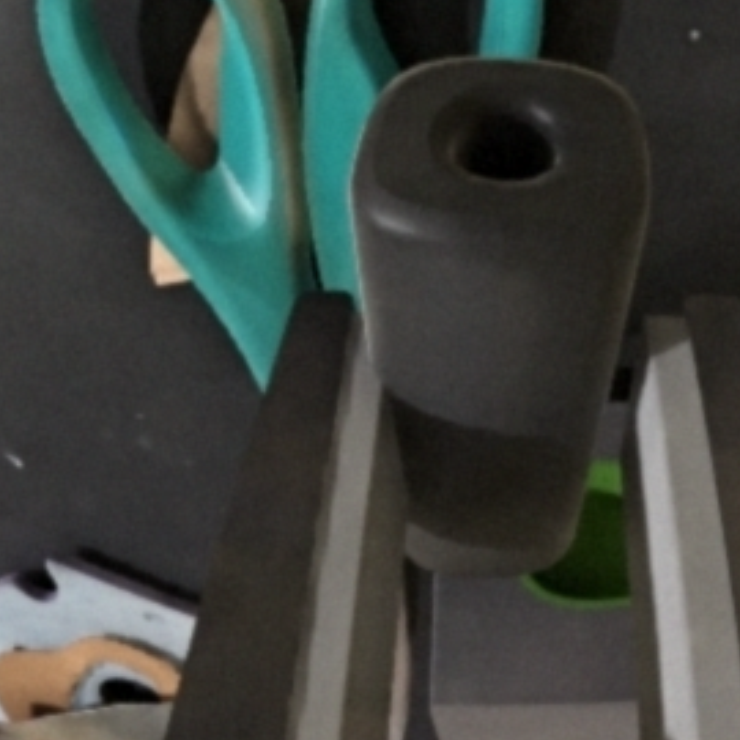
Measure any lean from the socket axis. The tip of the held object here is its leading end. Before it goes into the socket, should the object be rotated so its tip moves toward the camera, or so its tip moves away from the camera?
It should be rotated so its tip moves toward the camera.
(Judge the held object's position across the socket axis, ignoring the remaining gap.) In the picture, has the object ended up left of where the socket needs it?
Yes
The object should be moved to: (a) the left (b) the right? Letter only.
b
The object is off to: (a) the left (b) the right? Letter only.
a
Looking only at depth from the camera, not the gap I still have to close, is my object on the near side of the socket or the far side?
It's on the near side.
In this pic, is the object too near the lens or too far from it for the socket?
Too near
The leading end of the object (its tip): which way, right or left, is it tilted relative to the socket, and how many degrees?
Left, 4°
